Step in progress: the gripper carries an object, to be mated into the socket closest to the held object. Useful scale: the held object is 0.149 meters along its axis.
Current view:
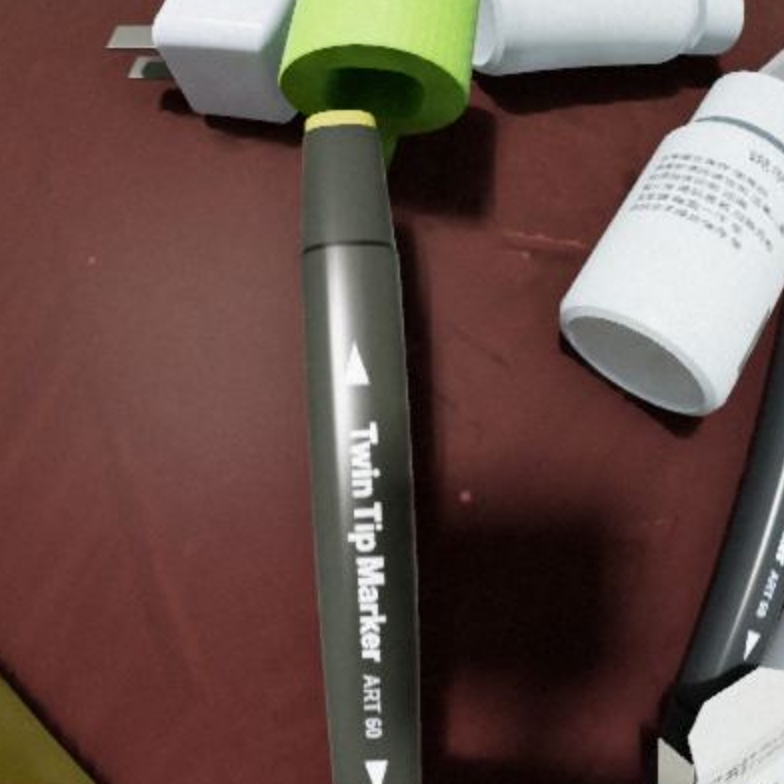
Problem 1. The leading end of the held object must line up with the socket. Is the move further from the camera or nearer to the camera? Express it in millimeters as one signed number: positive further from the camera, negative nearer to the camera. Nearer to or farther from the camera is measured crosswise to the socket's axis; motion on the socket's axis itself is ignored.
-4.0
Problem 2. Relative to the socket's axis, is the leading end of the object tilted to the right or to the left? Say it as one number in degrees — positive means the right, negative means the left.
-10
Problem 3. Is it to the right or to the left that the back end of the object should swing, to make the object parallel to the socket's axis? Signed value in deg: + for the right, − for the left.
-10
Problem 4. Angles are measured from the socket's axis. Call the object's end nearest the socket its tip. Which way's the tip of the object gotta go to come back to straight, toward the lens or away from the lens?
Toward
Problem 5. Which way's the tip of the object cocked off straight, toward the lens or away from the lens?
Away
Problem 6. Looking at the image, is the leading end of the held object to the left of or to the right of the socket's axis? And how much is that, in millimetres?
Left, 4.1 mm
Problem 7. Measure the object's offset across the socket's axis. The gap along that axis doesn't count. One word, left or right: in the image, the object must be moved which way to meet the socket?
right
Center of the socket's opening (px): [372, 94]
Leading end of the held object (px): [340, 125]
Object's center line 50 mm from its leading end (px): [358, 412]
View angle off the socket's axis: 57°
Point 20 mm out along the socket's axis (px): [355, 196]
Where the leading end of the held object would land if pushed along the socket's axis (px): [344, 102]
